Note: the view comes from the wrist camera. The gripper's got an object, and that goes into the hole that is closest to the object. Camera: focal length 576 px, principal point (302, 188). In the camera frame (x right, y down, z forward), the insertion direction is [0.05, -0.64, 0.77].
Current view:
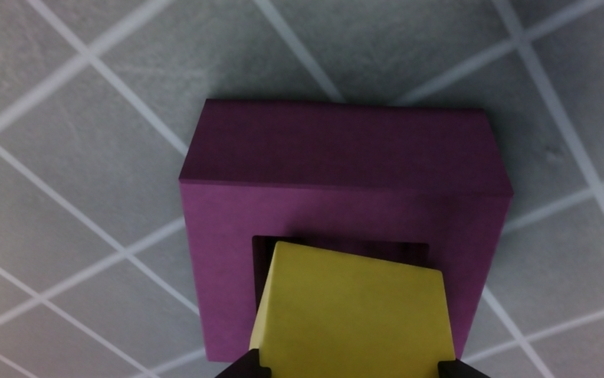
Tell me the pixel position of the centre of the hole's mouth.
(337, 299)
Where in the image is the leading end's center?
(340, 305)
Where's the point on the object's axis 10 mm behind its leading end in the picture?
(340, 345)
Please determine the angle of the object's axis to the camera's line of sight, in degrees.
54
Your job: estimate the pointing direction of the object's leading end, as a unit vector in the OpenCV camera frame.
[0.06, -0.67, 0.74]
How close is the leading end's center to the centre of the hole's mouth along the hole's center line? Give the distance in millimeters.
2.0 mm
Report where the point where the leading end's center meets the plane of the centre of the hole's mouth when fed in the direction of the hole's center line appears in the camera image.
(340, 298)
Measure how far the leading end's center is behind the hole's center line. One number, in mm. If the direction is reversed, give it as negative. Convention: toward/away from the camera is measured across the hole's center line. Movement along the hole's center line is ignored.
-0.1
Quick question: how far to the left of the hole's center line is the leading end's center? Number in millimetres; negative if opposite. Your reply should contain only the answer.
-0.7
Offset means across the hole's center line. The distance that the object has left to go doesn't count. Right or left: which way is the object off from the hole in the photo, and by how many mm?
Right, 0.7 mm
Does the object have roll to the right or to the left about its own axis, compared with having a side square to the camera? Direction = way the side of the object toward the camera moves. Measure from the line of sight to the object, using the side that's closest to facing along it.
right
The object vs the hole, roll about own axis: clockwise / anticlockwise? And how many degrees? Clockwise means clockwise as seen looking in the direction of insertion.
11 degrees clockwise
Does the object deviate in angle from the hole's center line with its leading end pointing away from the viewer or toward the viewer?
toward
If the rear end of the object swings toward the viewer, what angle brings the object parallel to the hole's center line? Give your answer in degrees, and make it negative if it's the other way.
+3
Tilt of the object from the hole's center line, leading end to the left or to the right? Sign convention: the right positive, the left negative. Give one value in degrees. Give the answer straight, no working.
0
